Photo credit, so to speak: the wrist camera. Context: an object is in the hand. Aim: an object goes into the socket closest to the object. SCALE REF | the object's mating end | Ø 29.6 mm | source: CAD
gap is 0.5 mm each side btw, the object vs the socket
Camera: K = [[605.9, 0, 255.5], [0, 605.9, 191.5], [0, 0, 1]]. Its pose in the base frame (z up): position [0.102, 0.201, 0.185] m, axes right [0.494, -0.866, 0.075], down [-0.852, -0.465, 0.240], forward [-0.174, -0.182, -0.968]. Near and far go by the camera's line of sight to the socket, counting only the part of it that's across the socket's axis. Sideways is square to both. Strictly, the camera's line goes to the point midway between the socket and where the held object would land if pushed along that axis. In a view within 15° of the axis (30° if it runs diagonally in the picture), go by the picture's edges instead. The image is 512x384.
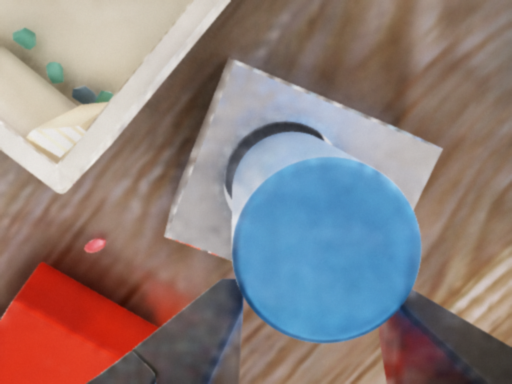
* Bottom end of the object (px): [291, 190]
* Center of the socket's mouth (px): [284, 181]
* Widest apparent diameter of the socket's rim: 121 px
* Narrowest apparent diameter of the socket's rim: 116 px
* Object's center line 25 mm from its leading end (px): [302, 209]
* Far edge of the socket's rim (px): [311, 231]
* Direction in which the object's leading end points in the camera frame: [-0.04, -0.16, 0.99]
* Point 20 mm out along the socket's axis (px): [294, 202]
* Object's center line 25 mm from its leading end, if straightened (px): [306, 218]
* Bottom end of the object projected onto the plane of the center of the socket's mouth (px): [290, 188]
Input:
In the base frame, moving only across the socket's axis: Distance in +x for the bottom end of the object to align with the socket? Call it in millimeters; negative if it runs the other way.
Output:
0.8
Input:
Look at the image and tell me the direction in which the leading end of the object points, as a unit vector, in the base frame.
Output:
[-0.06, -0.07, -1.00]
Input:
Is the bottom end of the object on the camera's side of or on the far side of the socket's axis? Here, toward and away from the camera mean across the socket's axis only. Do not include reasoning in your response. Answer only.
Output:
Far side
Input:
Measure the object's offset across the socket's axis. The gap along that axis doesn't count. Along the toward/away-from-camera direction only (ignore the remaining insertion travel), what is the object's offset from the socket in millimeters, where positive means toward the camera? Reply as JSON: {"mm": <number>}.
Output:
{"mm": -2.4}
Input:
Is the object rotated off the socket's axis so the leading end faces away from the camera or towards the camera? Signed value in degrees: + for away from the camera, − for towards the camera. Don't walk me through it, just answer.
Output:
5
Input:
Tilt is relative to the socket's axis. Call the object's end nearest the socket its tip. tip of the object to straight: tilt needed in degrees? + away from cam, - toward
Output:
-5°
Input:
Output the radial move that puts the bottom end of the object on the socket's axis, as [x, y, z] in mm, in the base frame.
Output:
[0.8, 2.3, 0.0]
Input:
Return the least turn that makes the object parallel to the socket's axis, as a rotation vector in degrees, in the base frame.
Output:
[4, -3, 0]
